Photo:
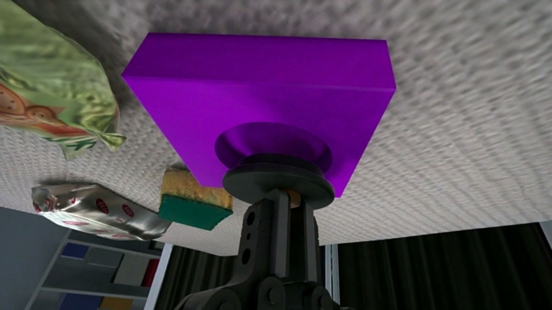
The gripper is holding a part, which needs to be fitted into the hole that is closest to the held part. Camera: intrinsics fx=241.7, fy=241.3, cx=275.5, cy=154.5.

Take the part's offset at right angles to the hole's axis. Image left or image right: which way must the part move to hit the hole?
Image left
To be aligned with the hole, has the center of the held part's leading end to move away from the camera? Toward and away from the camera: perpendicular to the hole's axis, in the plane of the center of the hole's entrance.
No
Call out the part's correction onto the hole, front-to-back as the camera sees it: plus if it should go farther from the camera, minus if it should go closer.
-7.8 mm
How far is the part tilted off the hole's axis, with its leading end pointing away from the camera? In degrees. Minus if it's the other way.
-3
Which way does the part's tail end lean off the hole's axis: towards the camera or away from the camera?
Away
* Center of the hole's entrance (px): (272, 159)
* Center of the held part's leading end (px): (280, 173)
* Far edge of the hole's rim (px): (270, 183)
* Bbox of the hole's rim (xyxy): [214, 121, 332, 183]
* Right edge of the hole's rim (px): (330, 166)
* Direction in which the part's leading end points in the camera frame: [0.13, -0.88, 0.46]
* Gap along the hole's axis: 4.2 mm
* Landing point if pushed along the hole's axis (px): (280, 167)
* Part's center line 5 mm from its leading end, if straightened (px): (279, 181)
